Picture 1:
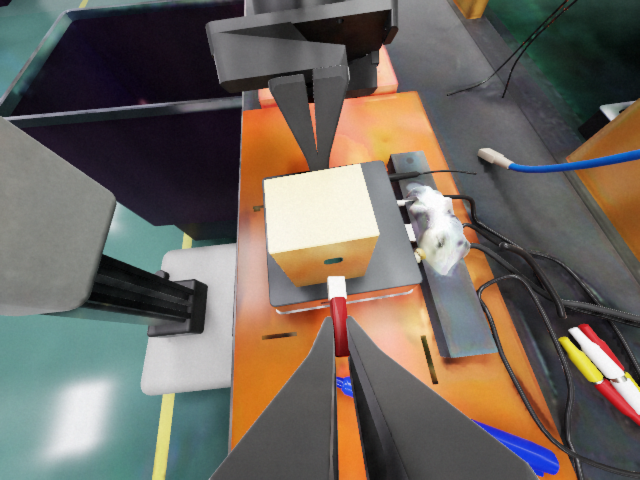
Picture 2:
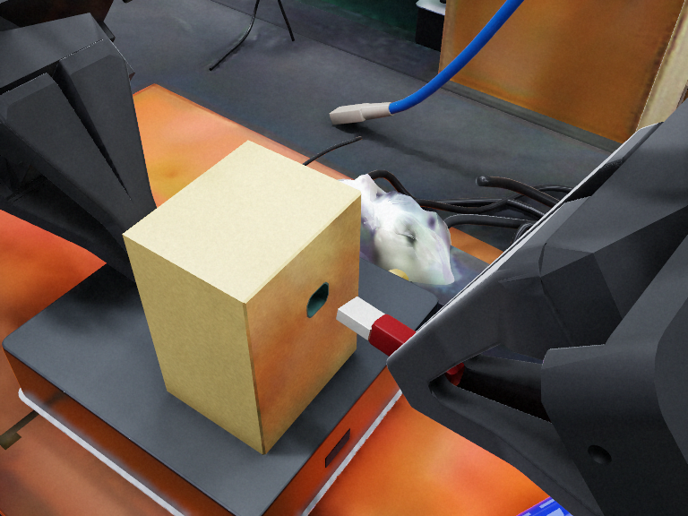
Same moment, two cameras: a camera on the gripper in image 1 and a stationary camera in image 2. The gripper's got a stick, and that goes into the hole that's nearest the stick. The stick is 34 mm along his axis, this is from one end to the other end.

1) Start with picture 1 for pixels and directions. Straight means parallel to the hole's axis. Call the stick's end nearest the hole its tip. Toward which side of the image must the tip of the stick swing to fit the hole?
Left

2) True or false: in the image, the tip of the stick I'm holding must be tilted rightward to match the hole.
False

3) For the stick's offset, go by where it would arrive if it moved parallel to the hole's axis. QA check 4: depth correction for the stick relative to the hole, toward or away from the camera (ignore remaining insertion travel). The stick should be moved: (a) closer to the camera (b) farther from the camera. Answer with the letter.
b
